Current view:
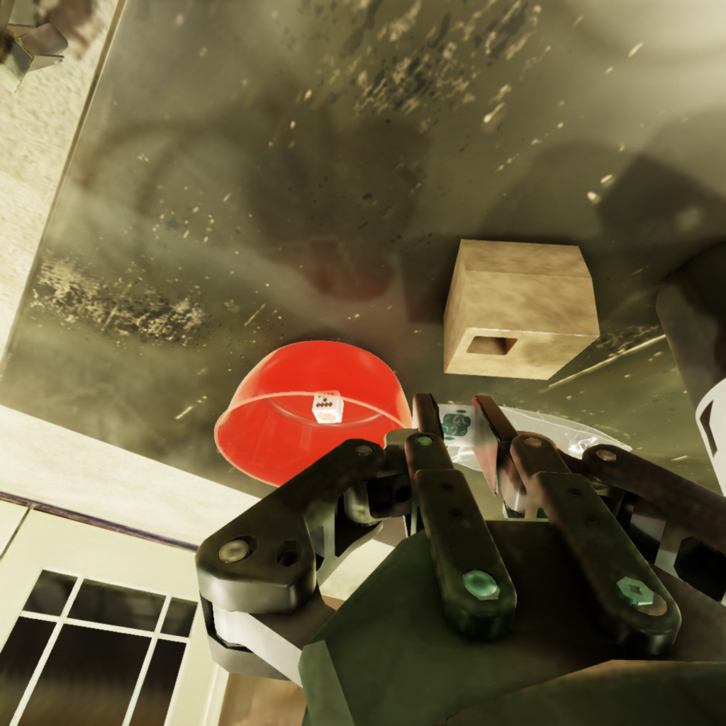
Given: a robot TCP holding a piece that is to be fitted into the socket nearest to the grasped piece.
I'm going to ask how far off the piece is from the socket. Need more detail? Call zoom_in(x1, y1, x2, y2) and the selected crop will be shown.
zoom_in(320, 310, 500, 490)
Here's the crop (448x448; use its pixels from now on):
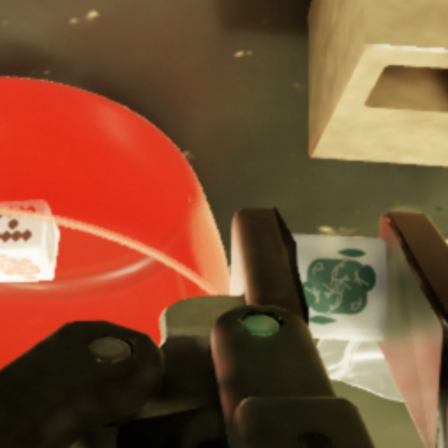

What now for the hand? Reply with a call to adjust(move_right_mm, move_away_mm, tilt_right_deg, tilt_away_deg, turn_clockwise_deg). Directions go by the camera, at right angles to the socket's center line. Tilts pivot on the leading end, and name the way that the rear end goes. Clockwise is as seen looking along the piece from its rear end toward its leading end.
adjust(16.3, 0.4, 2, -11, 0)

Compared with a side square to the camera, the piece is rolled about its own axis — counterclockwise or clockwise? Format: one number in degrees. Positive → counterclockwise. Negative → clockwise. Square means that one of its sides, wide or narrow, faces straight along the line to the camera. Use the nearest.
-11

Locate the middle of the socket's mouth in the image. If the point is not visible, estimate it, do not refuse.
(425, 90)

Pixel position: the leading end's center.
(327, 239)

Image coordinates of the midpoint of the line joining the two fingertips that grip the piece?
(326, 267)

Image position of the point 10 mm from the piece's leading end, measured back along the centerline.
(326, 301)

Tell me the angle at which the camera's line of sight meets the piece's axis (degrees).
84

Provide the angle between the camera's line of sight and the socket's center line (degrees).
66

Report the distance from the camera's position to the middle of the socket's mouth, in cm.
18.7 cm

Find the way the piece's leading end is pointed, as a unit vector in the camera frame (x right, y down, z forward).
[0.05, -0.98, 0.19]

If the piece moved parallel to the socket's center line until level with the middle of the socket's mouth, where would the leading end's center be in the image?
(326, 92)

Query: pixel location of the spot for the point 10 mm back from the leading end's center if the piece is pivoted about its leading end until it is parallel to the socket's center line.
(327, 300)
